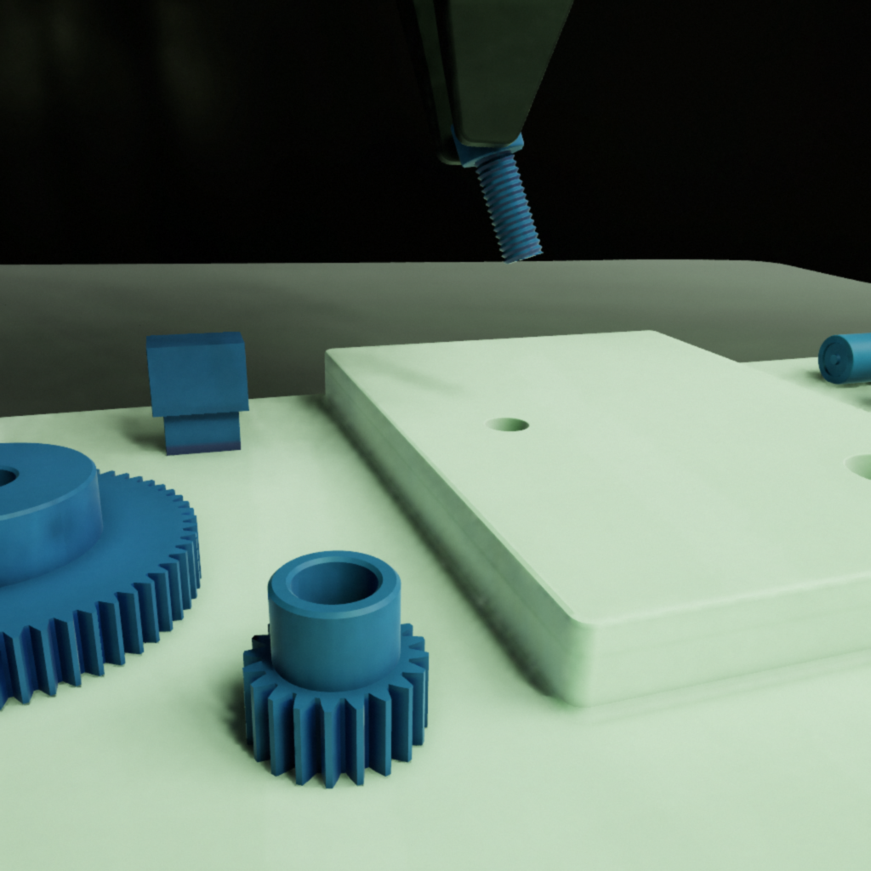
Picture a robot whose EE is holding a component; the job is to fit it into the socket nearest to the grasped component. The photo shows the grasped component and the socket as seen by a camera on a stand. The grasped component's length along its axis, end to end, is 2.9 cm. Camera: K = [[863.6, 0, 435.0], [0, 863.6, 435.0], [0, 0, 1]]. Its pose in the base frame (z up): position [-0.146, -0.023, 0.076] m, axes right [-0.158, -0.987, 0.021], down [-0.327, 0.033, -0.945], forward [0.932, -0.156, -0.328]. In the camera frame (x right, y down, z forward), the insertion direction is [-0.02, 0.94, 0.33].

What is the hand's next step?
Swing the component's top 20° right and 8° towards the camera, pivoting on its leading end. Move the component 2 mm left and 3 mm towards the camera. Then push it straight in.
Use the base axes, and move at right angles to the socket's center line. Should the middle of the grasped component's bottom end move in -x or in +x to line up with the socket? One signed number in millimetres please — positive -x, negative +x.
+2
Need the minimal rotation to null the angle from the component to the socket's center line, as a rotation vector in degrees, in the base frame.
[17, -12, 0]
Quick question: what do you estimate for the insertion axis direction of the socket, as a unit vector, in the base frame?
[0.00, 0.00, -1.00]
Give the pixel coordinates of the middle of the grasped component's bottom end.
(523, 259)
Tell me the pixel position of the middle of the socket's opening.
(506, 423)
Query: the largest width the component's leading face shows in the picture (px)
41 px
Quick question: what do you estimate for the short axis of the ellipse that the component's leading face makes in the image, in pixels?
1 px
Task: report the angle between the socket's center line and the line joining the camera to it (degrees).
72°
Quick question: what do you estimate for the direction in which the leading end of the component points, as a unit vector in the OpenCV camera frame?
[0.30, 0.94, 0.15]
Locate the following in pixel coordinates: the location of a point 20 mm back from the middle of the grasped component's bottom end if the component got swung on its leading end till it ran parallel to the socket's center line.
(529, 152)
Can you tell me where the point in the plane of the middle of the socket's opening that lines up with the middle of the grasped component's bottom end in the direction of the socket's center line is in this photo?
(515, 420)
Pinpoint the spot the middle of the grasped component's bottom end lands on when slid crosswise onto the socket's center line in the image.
(514, 260)
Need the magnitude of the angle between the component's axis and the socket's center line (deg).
21°
